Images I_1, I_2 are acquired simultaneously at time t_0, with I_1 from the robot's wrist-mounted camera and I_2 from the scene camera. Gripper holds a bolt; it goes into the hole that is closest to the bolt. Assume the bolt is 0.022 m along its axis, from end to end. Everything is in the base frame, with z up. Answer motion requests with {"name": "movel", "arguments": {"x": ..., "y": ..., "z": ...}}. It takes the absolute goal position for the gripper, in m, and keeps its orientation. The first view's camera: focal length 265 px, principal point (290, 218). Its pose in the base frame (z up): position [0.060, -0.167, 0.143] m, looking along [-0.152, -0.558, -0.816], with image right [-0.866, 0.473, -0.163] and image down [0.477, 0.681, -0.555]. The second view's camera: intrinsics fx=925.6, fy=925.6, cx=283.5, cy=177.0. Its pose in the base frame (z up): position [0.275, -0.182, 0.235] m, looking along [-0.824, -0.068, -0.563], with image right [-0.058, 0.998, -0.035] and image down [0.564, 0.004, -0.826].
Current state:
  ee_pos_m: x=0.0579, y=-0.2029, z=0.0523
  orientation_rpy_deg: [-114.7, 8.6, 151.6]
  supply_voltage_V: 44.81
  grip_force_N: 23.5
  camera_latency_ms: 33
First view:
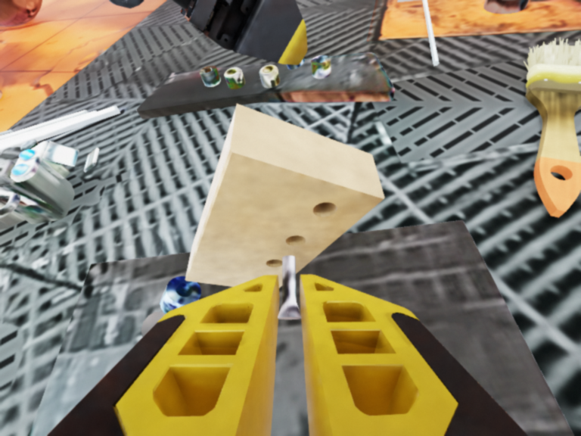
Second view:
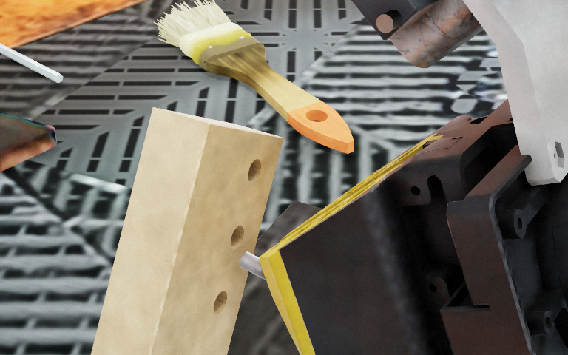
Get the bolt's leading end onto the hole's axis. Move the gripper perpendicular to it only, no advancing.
{"name": "movel", "arguments": {"x": 0.0547, "y": -0.2013, "z": 0.0569}}
